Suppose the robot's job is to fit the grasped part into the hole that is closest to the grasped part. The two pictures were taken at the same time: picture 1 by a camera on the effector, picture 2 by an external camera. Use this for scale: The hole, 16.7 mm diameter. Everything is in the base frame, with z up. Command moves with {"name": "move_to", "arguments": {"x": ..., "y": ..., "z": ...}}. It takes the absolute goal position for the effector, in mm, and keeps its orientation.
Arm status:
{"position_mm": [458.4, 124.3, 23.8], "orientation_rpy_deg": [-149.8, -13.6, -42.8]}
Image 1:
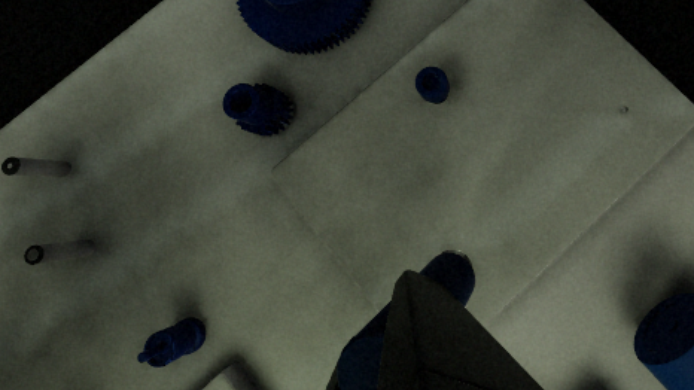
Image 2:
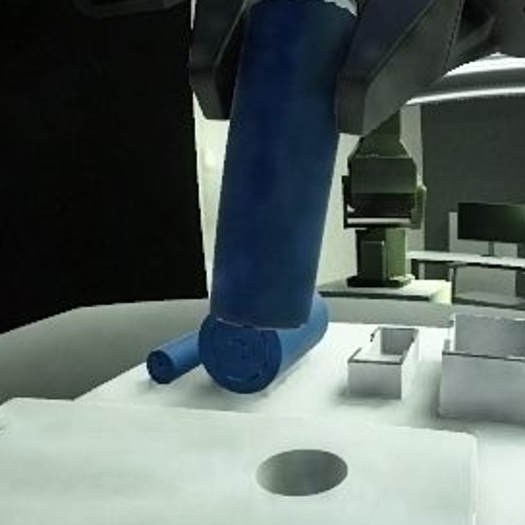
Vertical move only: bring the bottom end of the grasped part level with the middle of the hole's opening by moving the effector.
{"name": "move_to", "arguments": {"x": 458.4, "y": 124.3, "z": -4.6}}
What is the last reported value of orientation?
[-149.8, -13.6, -42.8]
